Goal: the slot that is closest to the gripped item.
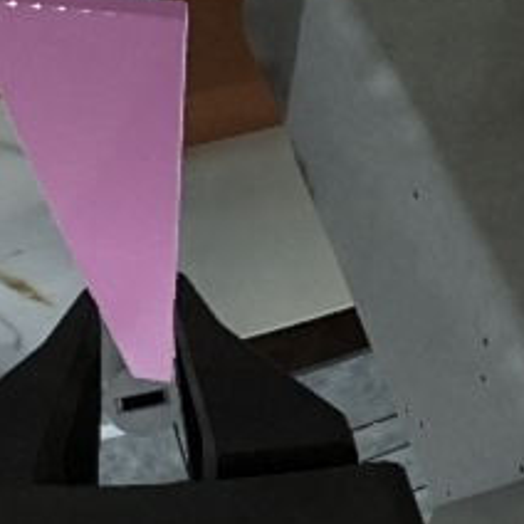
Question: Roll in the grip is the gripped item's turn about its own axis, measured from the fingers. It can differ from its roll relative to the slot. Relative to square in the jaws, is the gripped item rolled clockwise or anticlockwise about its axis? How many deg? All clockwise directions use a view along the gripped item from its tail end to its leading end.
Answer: Clockwise, 12°
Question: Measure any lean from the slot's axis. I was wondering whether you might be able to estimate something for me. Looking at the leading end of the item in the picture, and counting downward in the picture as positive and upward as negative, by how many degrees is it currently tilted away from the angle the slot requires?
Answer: +5°
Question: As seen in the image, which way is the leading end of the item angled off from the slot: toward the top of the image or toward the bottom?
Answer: bottom
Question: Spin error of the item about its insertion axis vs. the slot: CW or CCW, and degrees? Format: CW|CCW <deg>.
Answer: CW 21
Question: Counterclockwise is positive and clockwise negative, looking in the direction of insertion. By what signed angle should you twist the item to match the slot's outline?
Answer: +21°
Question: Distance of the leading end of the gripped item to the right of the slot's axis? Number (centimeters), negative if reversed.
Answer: 0.47
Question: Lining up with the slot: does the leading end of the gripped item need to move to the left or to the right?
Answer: Left
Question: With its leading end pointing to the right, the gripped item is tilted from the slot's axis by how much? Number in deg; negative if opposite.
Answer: 2
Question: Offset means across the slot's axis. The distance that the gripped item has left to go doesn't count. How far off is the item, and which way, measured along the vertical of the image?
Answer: 12.9 mm toward the top
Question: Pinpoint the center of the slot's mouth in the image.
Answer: [142, 401]
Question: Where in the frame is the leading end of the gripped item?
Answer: [152, 377]
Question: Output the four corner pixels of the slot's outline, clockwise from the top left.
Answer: [118, 399], [163, 389], [167, 403], [121, 413]
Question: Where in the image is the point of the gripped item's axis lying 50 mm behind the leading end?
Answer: [149, 367]
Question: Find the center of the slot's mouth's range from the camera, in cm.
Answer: 38.6 cm
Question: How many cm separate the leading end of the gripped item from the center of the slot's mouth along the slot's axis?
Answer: Can't tell exactly from nearly end-on: roughly 0.00 to 3.80 cm. A side view would help.
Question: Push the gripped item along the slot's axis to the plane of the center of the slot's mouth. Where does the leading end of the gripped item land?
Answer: [151, 378]
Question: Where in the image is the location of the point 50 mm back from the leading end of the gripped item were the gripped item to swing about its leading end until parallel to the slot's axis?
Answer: [153, 376]
